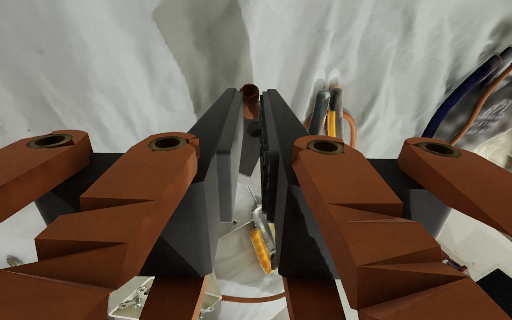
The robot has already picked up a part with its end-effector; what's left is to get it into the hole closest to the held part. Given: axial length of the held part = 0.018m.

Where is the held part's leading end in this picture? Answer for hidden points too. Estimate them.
(252, 113)

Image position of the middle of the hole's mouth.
(256, 128)

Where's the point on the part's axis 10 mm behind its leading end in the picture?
(250, 101)

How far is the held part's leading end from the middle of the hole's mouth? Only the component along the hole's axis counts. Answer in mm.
22 mm

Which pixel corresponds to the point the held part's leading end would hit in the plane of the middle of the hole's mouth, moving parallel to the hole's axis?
(259, 133)

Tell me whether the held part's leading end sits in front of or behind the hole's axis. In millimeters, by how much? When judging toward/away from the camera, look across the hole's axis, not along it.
4 mm in front

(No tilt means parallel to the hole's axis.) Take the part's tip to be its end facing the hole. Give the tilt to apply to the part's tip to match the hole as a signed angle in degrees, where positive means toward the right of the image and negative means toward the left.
+7°

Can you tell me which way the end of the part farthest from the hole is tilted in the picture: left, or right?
Right
